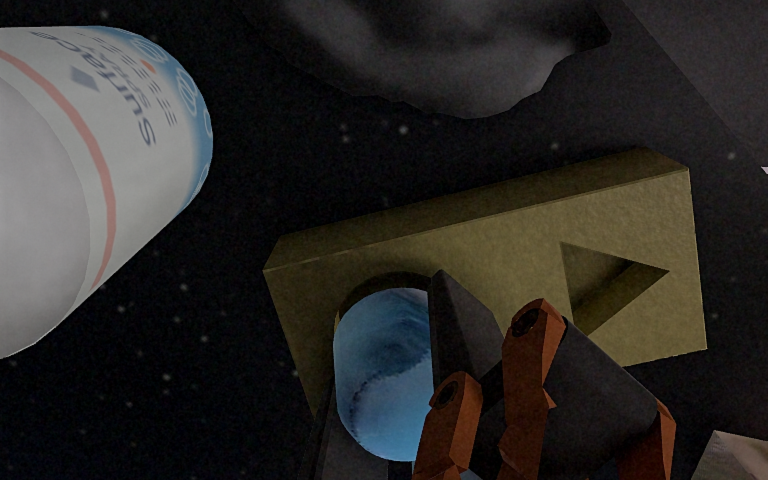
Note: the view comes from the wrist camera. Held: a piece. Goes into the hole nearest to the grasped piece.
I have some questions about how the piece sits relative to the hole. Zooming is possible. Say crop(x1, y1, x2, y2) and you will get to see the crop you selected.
crop(260, 200, 530, 470)
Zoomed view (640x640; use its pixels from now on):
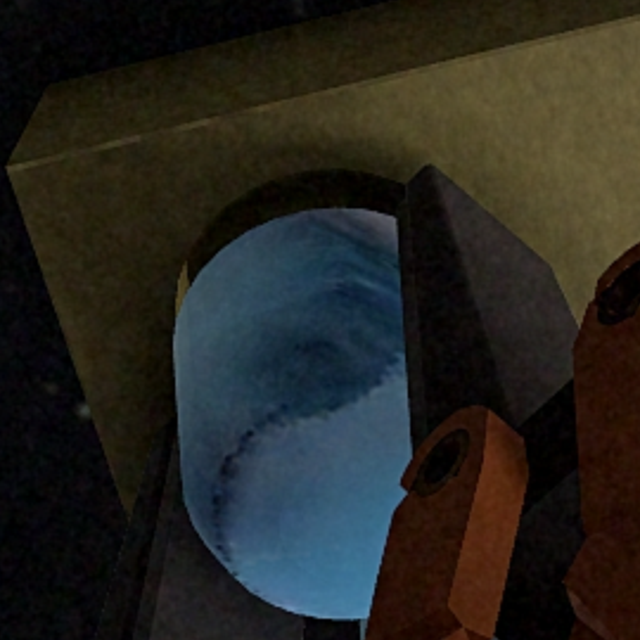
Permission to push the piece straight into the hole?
No. Swing the piece's tail end 6° to the left and 7° toward the viewer, pivoting on its leading end. Then push it straight in.
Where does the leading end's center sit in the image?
[327, 341]
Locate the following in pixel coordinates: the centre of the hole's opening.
[331, 313]
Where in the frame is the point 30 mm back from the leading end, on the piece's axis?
[361, 503]
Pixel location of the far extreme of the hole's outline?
[335, 448]
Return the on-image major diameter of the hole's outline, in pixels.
311 px
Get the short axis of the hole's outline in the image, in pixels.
277 px
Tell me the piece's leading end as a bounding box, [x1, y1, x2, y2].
[173, 208, 478, 462]
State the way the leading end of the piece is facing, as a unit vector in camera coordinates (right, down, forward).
[-0.10, -0.44, 0.89]
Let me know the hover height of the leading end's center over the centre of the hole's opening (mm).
7.6 mm
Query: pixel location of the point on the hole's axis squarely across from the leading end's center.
[332, 341]
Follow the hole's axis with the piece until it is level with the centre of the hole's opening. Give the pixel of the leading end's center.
[326, 312]
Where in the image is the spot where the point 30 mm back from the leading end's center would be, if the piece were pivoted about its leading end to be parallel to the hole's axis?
[331, 477]
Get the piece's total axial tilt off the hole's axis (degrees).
9°
